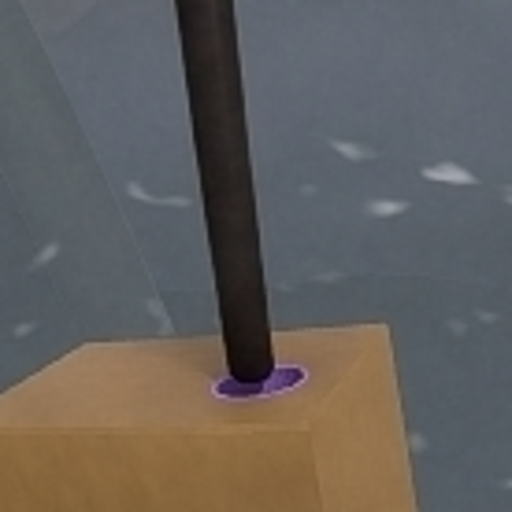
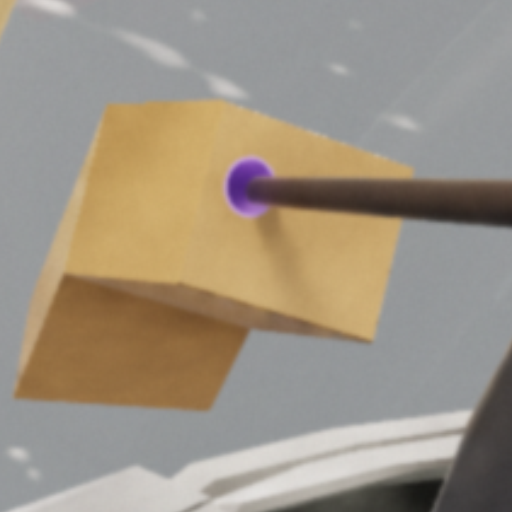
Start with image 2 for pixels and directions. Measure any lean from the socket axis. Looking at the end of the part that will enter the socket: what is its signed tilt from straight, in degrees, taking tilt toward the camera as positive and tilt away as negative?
-2.6°
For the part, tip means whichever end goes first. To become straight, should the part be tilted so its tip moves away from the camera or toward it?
It should be tilted so its tip moves toward the camera.
